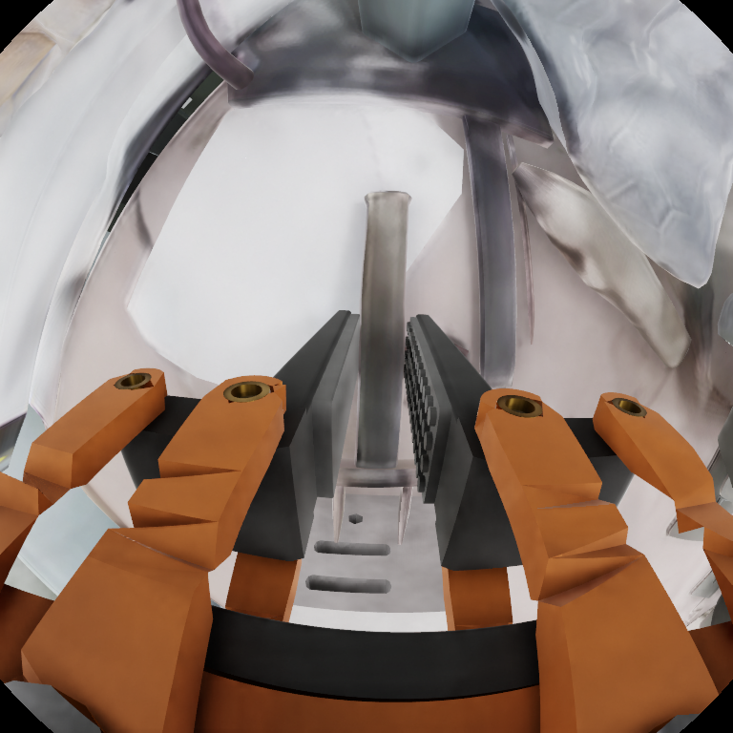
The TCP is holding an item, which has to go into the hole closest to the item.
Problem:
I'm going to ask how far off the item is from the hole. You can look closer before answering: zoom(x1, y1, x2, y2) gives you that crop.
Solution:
zoom(140, 260, 550, 670)
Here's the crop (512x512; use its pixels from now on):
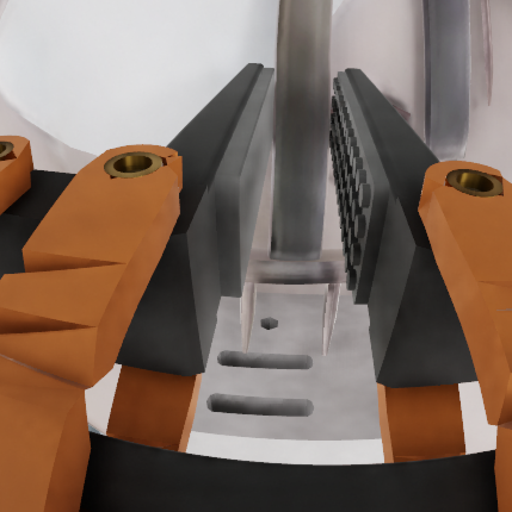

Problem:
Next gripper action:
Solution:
Tilt the item's tail end 14° toward the camera, pivoting on its leading end. Shift the item 6.1 mm left. Then slide it straight in.

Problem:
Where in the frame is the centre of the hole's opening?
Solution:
[264, 361]

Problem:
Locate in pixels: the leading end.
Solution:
[284, 354]

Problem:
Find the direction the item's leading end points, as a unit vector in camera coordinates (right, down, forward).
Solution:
[-0.04, 1.00, 0.03]

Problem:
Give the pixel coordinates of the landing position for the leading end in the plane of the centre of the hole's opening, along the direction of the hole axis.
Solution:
[284, 362]

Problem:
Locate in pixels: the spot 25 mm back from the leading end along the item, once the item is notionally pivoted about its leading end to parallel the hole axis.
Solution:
[287, 292]
